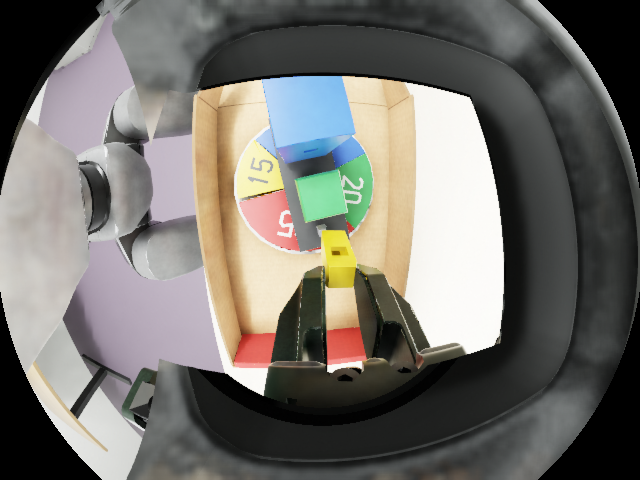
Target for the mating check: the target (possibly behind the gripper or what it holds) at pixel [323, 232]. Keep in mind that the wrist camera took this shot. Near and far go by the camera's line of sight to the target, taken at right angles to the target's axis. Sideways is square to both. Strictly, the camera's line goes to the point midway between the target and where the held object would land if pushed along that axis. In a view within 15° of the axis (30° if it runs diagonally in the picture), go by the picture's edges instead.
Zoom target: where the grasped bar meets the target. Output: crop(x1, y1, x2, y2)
crop(280, 200, 380, 300)
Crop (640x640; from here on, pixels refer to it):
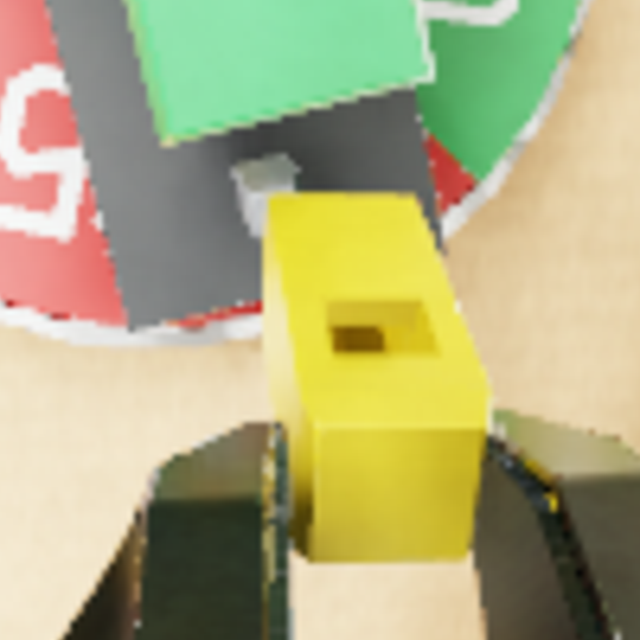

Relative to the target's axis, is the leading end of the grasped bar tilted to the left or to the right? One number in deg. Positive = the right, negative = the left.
+7

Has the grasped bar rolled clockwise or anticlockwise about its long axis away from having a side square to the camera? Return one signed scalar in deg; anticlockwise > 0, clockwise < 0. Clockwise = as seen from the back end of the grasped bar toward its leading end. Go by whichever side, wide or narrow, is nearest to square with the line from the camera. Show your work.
Across its leading end, its midline runs from [263, 260] to [409, 262]
Square to the camera, that would run from [265, 279] to [408, 243]
So it's rolled about 16° clockwise
So: -16

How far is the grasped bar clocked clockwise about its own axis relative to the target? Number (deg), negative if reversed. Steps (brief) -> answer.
Across its leading end, its midline runs from [263, 260] to [409, 262]
Matched to the target, that would run from [265, 276] to [409, 246]
So it's rolled about 14° clockwise
So: +14

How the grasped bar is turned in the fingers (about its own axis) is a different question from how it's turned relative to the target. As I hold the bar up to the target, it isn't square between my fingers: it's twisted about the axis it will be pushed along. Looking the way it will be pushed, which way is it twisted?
Clockwise

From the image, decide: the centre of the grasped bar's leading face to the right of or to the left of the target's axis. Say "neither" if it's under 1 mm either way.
right

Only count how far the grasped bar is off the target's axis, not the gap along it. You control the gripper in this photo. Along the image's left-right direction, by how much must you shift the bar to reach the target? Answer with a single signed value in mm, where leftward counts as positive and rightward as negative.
+2.6 mm

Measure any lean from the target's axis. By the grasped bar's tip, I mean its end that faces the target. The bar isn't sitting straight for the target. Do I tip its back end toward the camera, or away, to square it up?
Toward

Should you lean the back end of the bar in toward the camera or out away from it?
toward

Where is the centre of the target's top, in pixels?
[277, 209]

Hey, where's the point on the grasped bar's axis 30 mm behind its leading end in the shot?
[379, 432]

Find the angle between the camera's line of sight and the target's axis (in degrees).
16 degrees

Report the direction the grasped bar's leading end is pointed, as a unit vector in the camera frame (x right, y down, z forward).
[-0.06, -0.43, 0.90]

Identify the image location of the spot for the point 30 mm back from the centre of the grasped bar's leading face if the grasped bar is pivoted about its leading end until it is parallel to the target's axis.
[402, 370]

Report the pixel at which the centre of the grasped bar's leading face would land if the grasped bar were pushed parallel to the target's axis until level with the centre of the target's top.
[302, 205]
